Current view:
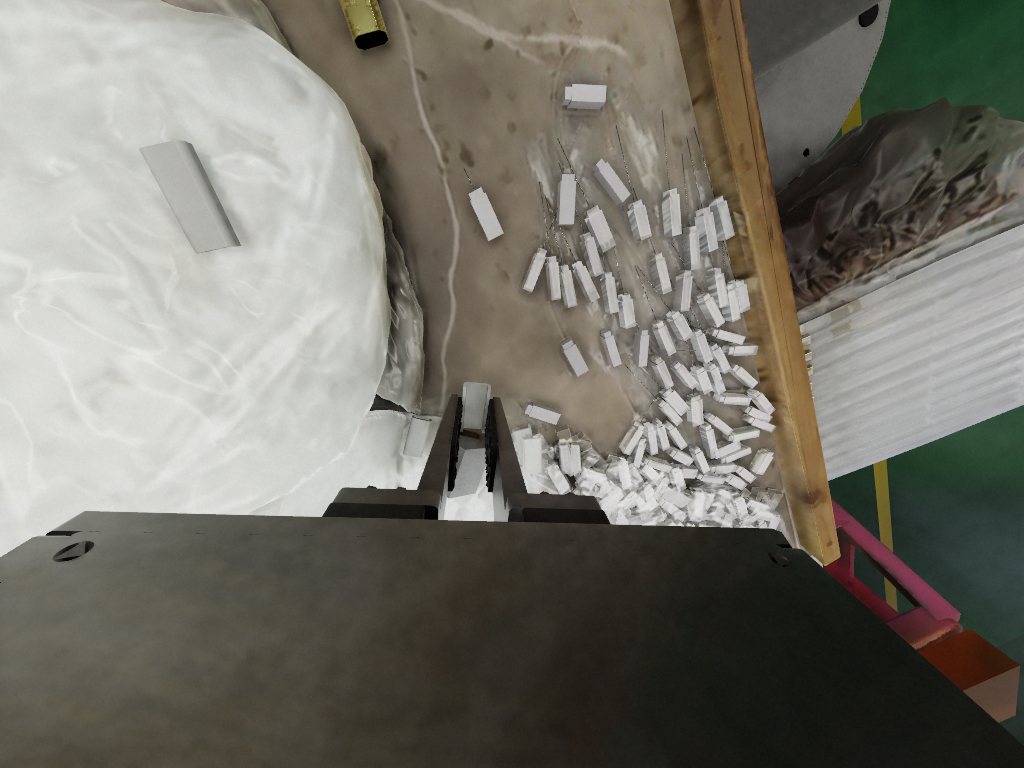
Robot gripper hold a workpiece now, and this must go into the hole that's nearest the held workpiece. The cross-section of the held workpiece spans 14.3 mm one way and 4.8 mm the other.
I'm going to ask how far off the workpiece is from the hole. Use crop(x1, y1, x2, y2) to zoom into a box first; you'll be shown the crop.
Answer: crop(400, 350, 510, 460)
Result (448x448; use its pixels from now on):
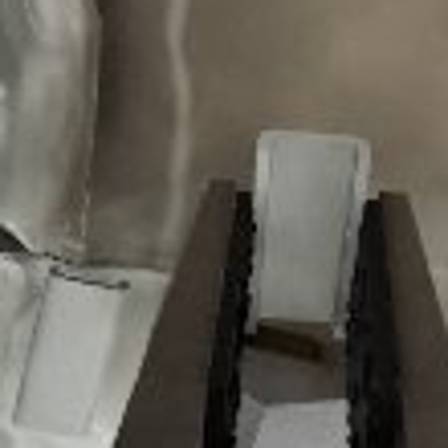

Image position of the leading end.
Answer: (295, 323)

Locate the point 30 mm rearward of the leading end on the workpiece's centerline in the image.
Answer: (313, 153)

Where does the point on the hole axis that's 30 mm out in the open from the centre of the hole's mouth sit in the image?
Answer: (331, 152)

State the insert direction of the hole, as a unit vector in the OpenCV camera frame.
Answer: [-0.33, 0.90, 0.30]

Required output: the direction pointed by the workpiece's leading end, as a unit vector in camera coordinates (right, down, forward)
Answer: [-0.15, 0.81, 0.57]

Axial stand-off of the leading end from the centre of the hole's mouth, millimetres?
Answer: 4.7 mm

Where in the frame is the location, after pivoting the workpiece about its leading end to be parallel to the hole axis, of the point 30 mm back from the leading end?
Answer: (360, 133)

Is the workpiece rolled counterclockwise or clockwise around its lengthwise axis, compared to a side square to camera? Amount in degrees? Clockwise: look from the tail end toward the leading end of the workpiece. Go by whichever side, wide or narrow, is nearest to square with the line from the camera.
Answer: counterclockwise, 2.0°

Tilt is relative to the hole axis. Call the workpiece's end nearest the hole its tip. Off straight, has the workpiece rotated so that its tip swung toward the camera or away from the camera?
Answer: Away from the camera

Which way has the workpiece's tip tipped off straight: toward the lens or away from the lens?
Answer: Away from the lens, by 17.0°.

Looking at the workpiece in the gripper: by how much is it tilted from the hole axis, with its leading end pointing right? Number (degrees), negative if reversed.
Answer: 9.5

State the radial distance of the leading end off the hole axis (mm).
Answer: 3.6 mm
